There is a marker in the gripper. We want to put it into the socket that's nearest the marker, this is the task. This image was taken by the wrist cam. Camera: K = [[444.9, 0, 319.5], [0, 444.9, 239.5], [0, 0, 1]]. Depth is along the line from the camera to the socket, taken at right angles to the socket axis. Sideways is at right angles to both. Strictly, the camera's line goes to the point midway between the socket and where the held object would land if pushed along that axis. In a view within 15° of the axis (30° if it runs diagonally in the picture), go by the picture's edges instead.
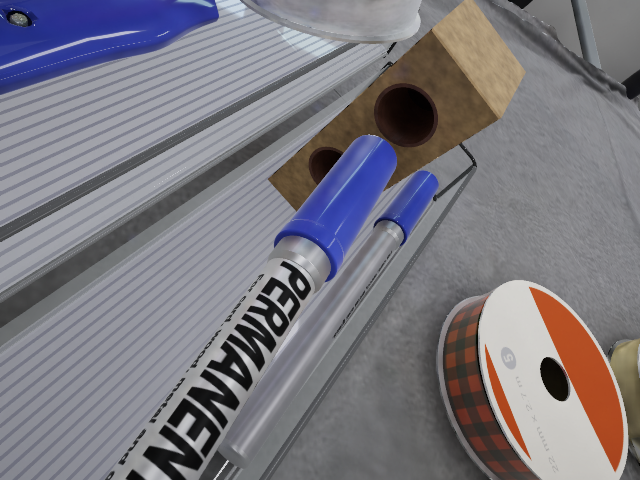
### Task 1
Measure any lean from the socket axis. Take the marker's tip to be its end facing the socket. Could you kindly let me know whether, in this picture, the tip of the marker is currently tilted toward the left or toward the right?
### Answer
The tip is tilted toward the left.
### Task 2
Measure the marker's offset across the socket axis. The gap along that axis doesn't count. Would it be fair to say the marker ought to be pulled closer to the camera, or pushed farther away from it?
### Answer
pulled
